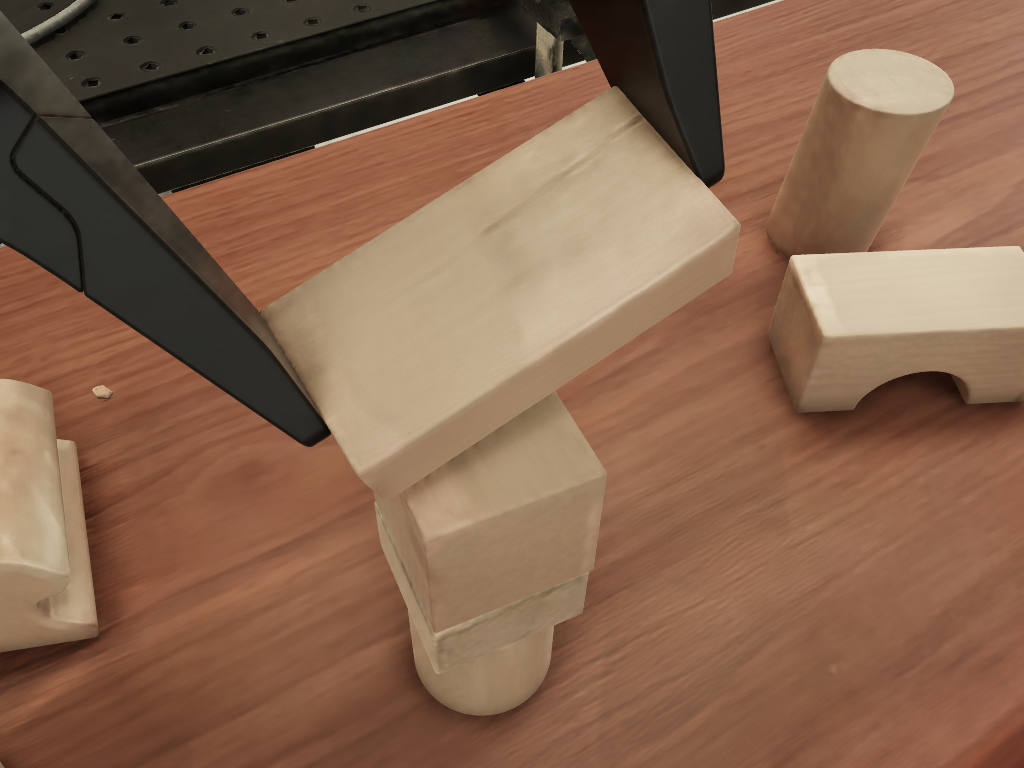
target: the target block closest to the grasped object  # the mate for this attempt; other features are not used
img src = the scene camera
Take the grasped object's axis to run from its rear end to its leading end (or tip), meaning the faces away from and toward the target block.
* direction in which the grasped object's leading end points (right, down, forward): [0.14, 0.35, 0.93]

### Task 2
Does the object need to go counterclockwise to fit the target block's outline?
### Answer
No

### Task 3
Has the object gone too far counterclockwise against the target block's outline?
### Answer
Yes
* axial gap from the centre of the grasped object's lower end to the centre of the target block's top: 15 mm
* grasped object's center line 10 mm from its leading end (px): x=498, y=282
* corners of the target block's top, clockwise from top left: x=354, y=397, x=525, y=339, x=613, y=469, x=425, y=543

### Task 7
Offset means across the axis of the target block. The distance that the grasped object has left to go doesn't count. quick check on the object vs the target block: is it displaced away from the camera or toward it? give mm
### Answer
away from the camera, 11 mm

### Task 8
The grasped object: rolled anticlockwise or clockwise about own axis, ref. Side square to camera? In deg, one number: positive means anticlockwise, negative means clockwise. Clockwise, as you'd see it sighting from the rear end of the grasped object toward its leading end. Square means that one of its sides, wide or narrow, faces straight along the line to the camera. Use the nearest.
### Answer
15.9
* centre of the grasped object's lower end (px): x=508, y=312

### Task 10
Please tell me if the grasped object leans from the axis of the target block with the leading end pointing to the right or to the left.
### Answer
right

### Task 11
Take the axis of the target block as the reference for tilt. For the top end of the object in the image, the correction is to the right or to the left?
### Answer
right
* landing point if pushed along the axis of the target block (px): x=507, y=381

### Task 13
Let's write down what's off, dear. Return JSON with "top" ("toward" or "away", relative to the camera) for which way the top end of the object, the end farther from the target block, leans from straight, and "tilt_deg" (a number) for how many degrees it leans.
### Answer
{"top": "toward", "tilt_deg": 20.6}

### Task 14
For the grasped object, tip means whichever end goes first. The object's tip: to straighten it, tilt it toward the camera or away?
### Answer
Toward, by 20.6°.
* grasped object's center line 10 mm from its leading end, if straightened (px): x=509, y=261
